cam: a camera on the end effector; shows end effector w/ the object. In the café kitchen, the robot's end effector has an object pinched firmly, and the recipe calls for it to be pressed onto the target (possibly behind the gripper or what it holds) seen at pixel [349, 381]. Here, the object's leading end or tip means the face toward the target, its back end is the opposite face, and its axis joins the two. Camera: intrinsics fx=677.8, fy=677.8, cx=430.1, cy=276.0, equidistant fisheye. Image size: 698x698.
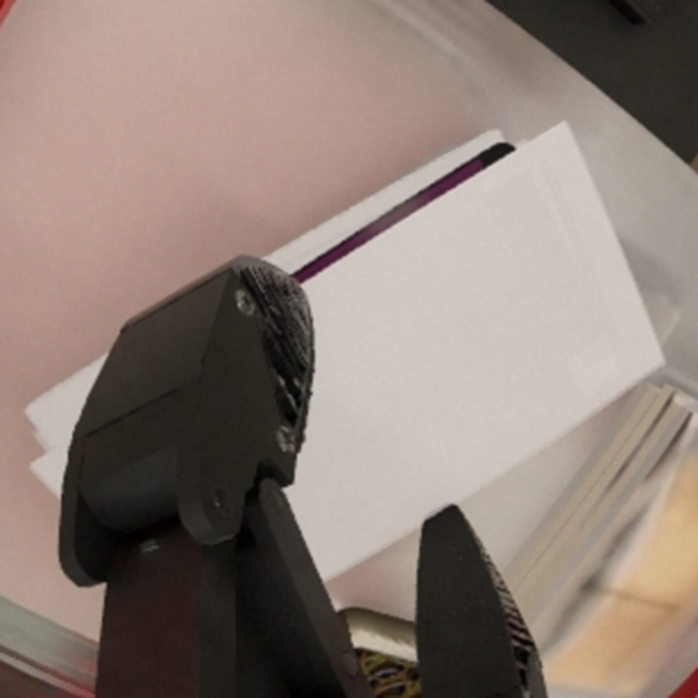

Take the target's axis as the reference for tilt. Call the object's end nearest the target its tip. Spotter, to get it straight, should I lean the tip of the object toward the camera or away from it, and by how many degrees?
Away from the camera, 7°
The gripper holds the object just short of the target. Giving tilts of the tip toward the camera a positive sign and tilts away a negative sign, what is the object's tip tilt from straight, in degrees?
+7°
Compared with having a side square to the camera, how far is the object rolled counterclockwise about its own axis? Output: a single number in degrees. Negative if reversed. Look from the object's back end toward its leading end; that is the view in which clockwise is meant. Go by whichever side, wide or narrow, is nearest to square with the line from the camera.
13
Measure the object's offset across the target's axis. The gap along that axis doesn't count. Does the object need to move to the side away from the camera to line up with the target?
No
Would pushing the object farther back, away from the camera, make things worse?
Yes
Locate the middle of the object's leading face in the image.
(366, 418)
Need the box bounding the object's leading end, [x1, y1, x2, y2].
[30, 120, 663, 634]
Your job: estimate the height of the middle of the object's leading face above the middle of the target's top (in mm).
18
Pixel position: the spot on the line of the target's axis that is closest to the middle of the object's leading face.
(358, 404)
